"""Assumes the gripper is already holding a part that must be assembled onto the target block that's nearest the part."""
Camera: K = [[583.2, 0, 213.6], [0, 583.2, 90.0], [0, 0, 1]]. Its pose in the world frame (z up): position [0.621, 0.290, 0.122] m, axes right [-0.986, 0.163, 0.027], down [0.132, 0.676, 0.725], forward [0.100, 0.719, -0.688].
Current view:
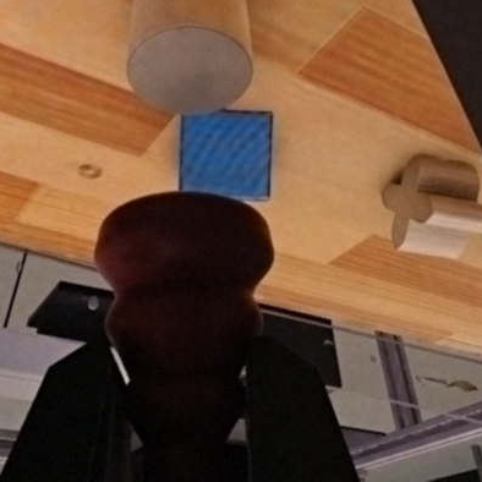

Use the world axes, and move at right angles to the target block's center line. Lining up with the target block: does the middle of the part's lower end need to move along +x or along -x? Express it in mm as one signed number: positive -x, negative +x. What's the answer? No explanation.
2.3
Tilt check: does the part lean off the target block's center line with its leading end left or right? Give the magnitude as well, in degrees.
0°
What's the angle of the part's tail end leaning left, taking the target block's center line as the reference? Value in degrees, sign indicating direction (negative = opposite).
0
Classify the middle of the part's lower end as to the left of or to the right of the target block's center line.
left
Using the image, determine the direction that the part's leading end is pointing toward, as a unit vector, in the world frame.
[-0.03, -0.15, -0.99]
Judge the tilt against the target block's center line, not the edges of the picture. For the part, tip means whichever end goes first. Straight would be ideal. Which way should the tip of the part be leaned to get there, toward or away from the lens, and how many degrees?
Away from the lens, 9°
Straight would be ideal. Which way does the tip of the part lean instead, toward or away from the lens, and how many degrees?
Toward the lens, 9°
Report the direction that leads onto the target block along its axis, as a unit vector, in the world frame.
[0.00, 0.00, -1.00]
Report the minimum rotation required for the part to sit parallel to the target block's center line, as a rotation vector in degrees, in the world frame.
[9, -2, 0]
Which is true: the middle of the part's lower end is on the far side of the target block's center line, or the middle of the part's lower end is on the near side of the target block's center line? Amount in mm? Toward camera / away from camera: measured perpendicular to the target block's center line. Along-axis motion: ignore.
7.0 mm to the far side
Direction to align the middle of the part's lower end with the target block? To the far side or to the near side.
near side
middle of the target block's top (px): (190, 75)
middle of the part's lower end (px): (184, 218)
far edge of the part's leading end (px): (184, 245)
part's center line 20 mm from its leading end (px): (184, 326)
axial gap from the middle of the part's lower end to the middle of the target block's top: 32.2 mm
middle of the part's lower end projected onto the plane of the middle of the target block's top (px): (185, 97)
